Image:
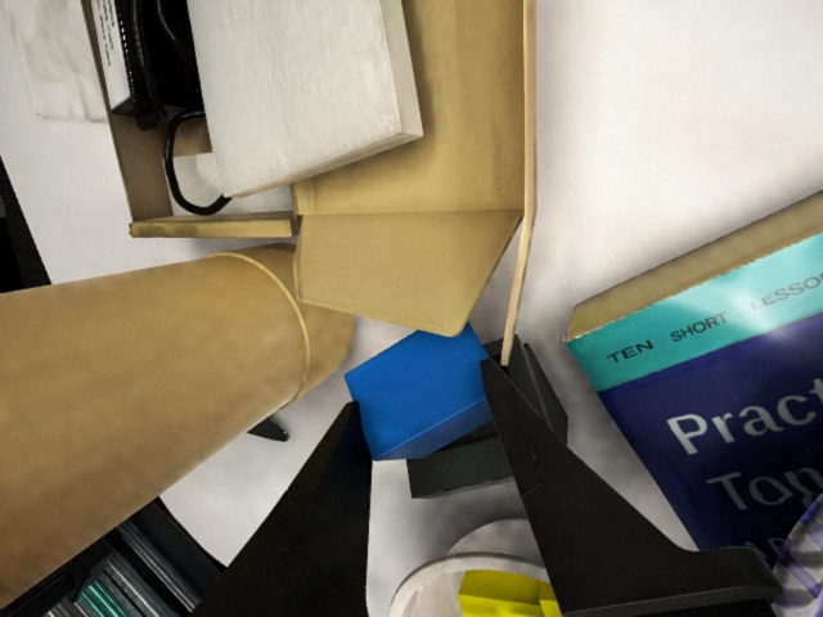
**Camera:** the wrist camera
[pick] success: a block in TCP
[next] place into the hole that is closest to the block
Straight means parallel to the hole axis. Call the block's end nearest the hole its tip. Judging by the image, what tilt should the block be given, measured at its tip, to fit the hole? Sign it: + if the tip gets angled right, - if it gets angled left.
1.9°

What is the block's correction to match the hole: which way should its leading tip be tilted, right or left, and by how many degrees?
Right, 1.9 degrees

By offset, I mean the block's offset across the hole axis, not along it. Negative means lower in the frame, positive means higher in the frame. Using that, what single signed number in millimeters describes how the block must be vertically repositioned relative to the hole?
+2.3 mm

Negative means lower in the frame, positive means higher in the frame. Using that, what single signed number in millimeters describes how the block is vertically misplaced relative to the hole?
-2.3 mm

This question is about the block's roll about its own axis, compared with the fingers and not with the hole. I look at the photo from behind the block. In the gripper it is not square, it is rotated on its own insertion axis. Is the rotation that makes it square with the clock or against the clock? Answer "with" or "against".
with

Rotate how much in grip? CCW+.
-12.7°

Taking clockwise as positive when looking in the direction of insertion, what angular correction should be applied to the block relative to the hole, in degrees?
13.9°

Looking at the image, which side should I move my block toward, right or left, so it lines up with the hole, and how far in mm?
Right, 2.4 mm

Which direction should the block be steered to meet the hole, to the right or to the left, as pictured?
It should be steered to the right.

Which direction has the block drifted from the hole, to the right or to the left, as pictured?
It has drifted to the left.
